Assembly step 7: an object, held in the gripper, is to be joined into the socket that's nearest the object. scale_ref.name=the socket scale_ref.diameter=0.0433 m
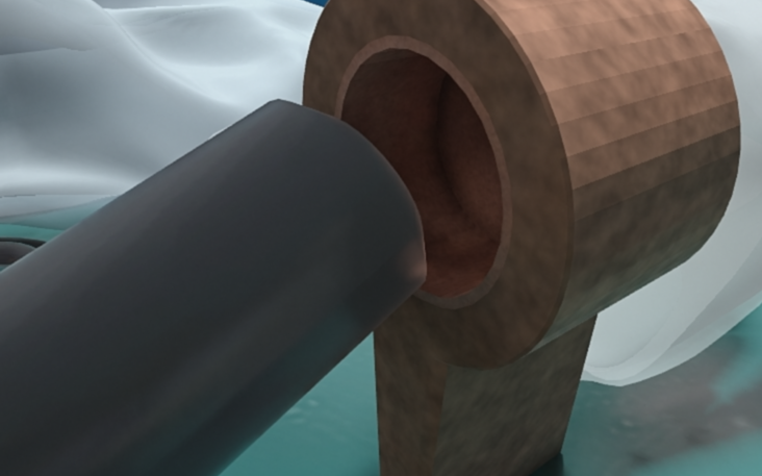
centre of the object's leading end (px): (367, 181)
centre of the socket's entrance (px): (413, 177)
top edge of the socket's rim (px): (374, 52)
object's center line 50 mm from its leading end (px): (85, 398)
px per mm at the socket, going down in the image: 5.9
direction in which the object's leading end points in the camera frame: [0.65, -0.60, 0.47]
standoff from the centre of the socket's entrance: 7 mm
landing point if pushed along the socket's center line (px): (402, 170)

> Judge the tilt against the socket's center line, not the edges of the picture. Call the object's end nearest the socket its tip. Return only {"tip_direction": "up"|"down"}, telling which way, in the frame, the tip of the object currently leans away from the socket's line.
{"tip_direction": "up"}

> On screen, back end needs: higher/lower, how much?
Higher, 20°

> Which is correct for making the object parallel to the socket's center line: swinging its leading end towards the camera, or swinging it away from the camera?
away

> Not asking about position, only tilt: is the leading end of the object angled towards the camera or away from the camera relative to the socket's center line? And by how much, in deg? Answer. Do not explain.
towards, 11°

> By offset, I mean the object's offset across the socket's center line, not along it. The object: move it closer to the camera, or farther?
Closer

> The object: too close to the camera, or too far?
Too far

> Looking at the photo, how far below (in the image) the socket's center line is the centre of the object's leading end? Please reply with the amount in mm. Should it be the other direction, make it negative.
-2

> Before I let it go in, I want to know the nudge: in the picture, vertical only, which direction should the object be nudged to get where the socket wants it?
Down
